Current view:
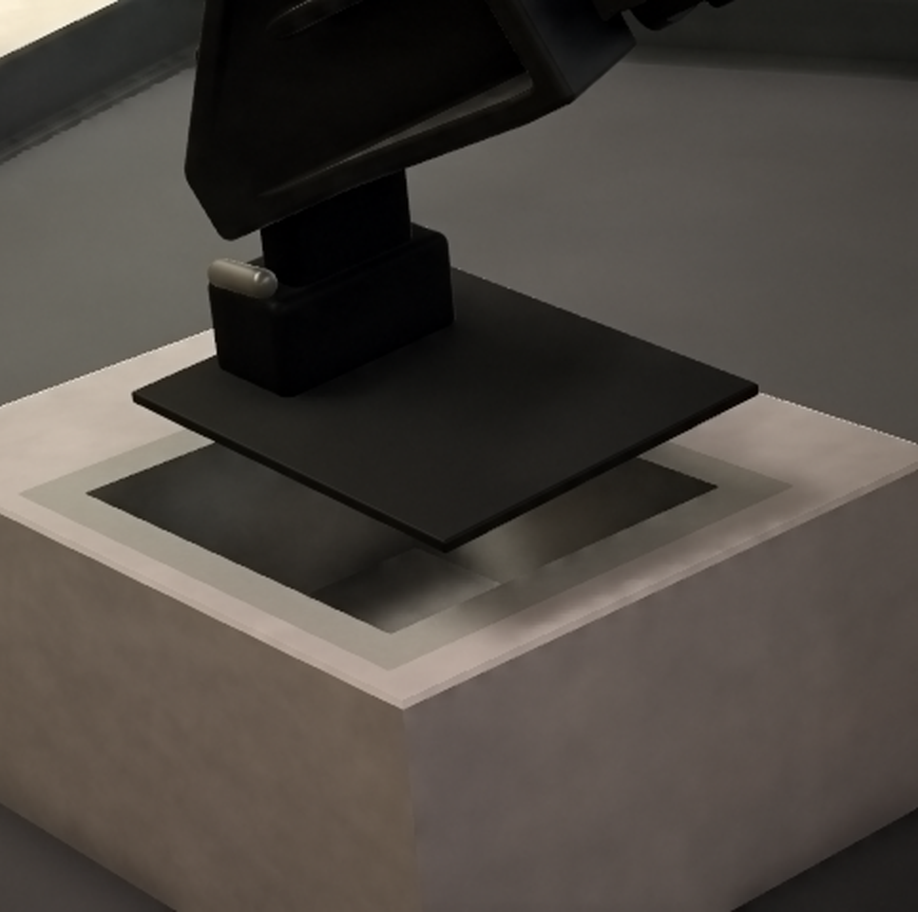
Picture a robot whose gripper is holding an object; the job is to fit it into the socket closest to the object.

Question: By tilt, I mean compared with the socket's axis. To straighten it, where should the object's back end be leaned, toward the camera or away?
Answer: It should be leaned away from the camera.
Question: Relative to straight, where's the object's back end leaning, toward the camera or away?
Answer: It's leaning toward the camera.
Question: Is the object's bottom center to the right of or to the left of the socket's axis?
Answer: Right
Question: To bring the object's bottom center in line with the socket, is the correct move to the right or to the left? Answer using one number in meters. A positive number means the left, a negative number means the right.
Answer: 0.008
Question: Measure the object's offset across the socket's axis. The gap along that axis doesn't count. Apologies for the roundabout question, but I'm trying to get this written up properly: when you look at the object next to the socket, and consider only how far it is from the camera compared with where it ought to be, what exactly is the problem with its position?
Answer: It's too close to the camera
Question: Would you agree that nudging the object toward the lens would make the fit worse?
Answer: Yes
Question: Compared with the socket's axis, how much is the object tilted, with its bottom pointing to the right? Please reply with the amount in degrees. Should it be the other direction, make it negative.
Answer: 0.5
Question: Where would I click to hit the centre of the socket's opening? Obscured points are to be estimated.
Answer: x=394, y=490
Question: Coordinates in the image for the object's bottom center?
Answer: x=439, y=399
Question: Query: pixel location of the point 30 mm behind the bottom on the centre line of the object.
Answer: x=420, y=210
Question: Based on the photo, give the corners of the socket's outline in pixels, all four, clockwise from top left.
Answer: x=84, y=493, x=398, y=370, x=720, y=486, x=390, y=634
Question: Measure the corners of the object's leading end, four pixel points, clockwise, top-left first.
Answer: x=131, y=403, x=433, y=268, x=760, y=395, x=445, y=555
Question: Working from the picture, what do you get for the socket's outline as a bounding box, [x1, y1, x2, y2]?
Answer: [84, 370, 720, 634]
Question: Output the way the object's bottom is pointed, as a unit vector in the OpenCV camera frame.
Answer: [0.11, 0.88, 0.46]
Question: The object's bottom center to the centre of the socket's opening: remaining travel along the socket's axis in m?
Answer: 0.015 m
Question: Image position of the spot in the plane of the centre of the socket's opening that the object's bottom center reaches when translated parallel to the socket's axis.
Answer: x=447, y=492
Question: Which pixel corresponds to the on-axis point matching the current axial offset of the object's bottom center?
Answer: x=385, y=397
